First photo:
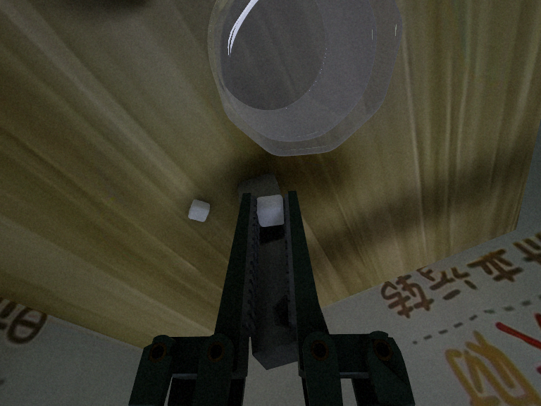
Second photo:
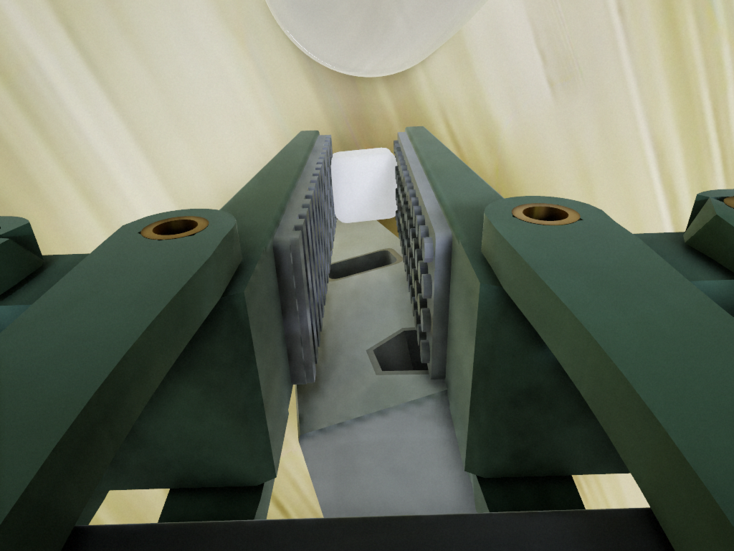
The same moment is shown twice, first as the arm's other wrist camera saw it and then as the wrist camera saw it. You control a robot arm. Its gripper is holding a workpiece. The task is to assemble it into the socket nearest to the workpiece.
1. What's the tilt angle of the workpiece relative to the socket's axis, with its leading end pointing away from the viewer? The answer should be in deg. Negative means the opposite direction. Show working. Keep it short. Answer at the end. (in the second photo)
If it were straight, the workpiece would be seen about 79° from end-on
It's seen about 73° from end-on
Its rear end leans 79 - 73 = 6° toward the viewer, so its leading end points away from the viewer
=> 6
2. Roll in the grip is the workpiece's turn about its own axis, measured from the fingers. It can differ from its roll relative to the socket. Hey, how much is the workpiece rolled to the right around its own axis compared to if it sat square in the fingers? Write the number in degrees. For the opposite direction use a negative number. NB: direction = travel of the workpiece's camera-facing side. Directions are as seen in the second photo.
6
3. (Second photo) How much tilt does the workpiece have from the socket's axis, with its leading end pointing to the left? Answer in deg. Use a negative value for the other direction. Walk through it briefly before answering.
Leading end at (366,216)
10 mm back along its center line: (363,177)
If it were straight, that would be at (357,177)
The difference has a component of 5.5 px to the right
At about 4.01 px/mm, that's 5.5 / 4.01 = 1.4 mm
Its rear end leans asin(1.4 / 10) = 8° that way, so its leading end points to the left
=> 8
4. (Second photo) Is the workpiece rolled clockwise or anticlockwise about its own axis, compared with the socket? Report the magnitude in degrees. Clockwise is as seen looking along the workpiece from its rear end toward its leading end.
Clockwise, 5°
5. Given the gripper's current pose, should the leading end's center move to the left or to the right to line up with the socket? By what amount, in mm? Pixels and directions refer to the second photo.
Left, 4.6 mm
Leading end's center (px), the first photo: (272,219)
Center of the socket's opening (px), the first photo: (270,232)
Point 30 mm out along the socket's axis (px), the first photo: (257,198)
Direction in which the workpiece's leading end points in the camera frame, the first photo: [0.12, 0.69, 0.71]
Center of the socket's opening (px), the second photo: (360,264)
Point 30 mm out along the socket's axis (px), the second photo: (332,152)
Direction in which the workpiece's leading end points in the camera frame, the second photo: [0.08, 0.91, 0.41]
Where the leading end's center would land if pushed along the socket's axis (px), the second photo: (377,262)
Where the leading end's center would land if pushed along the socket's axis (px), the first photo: (277,232)
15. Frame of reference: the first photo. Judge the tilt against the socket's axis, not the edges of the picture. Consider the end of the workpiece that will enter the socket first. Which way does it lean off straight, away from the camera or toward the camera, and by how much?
Away from the camera, 8°
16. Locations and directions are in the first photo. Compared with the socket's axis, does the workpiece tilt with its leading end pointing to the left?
Yes
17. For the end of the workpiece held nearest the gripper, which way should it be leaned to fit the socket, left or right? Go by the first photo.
left
